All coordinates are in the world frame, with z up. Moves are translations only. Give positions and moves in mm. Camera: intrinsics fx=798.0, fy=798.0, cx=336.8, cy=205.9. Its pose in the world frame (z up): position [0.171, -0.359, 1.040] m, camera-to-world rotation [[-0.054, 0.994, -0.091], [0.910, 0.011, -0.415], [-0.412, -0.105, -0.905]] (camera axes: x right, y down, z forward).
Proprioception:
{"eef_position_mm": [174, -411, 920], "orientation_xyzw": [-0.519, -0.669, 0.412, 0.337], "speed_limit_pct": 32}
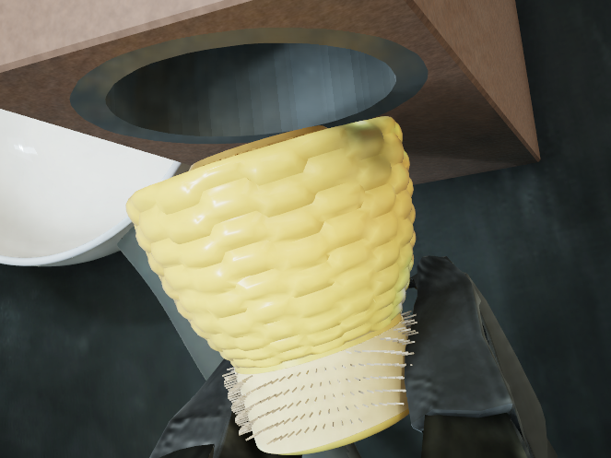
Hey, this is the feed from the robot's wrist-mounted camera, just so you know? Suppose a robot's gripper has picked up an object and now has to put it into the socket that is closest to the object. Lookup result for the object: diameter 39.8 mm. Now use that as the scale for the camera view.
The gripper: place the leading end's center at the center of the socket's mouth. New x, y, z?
[166, -413, 918]
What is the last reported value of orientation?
[-0.519, -0.669, 0.412, 0.337]
